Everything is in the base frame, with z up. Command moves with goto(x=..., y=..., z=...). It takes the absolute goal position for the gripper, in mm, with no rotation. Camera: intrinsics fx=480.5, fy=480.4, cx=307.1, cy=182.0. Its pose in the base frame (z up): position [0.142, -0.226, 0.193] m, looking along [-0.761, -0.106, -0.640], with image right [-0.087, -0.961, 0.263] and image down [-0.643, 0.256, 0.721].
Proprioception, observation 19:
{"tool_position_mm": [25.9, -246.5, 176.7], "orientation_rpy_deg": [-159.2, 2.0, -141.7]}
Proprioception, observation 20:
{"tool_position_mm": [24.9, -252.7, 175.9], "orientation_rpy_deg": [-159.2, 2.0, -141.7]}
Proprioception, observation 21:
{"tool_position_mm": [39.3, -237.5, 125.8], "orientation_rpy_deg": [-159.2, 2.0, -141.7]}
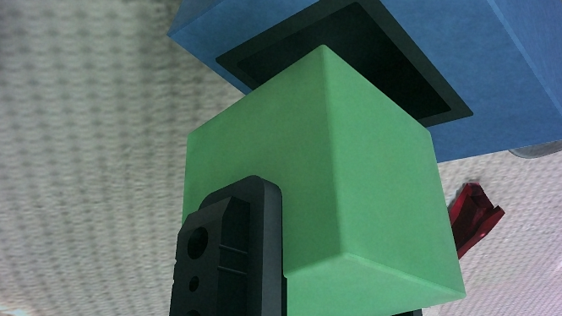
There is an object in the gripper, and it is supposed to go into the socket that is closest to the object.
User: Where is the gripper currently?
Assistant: [39.3, -237.5, 125.8]
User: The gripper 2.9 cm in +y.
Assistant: goto(x=39.3, y=-208.5, z=125.8)
